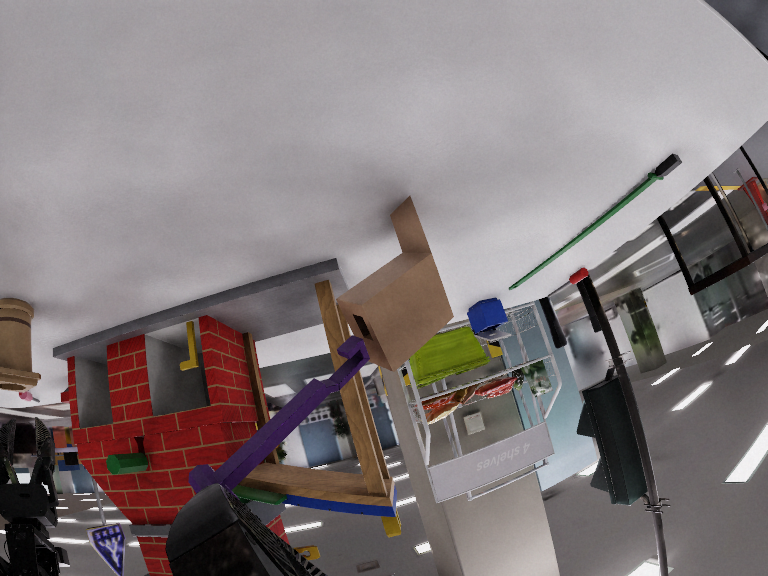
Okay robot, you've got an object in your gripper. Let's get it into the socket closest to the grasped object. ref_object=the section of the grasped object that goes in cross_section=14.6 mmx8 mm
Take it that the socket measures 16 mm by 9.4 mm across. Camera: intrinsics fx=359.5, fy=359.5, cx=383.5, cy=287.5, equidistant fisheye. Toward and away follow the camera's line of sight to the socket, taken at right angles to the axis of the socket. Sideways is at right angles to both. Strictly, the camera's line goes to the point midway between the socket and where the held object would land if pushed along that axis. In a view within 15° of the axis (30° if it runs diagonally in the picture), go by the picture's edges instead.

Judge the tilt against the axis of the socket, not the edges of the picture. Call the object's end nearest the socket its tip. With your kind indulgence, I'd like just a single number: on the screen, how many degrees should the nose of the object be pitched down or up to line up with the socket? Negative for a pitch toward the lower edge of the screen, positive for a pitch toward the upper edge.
-5.3°

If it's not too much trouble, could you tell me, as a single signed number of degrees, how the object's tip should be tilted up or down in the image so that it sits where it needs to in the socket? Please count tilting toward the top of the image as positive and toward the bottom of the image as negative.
-5.3°

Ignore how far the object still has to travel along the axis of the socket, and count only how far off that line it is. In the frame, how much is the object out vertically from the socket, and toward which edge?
7 mm, toward the bottom edge

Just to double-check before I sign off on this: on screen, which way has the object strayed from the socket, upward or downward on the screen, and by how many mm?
Downward, 7 mm

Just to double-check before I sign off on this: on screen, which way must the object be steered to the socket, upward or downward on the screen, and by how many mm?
Upward, 7 mm

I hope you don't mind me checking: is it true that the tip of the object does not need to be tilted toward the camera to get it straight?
No

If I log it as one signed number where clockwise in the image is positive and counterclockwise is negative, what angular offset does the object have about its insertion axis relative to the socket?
11.5°

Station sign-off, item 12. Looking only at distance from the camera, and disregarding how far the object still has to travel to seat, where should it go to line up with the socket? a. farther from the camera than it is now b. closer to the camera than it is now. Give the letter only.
a
